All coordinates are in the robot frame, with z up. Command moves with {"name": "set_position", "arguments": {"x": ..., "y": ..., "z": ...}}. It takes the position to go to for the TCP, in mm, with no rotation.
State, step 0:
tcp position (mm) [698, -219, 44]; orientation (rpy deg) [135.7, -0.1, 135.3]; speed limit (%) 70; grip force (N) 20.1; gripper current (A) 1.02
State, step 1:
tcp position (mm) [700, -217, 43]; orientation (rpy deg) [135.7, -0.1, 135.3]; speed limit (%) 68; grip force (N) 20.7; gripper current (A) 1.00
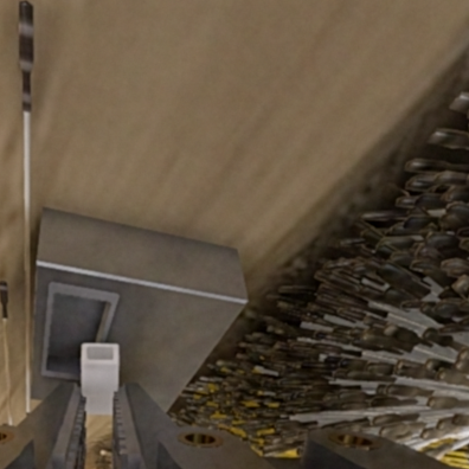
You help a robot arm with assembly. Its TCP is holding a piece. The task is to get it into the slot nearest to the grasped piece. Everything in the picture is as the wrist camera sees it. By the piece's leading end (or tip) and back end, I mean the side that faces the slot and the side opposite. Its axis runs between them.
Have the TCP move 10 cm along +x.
{"name": "set_position", "arguments": {"x": 800, "y": -217, "z": 43}}
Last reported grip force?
20.7 N
